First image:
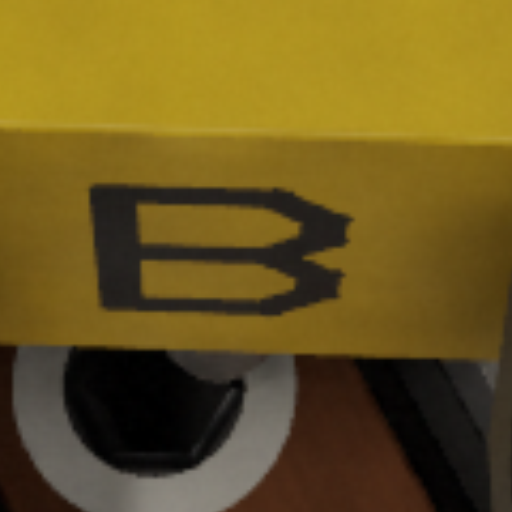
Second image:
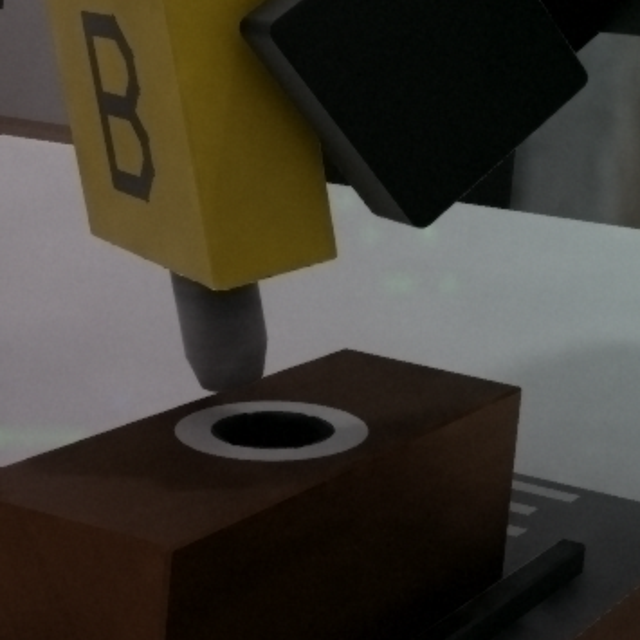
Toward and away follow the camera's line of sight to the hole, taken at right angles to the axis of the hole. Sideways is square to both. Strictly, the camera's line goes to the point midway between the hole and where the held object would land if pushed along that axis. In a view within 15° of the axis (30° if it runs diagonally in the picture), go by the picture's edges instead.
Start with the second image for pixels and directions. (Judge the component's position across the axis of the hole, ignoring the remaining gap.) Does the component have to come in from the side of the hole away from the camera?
Yes
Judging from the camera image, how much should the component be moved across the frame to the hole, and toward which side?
3 mm toward the right
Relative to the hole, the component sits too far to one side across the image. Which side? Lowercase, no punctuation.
left
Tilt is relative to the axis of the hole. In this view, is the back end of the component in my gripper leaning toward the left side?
Yes
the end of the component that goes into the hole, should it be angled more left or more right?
left
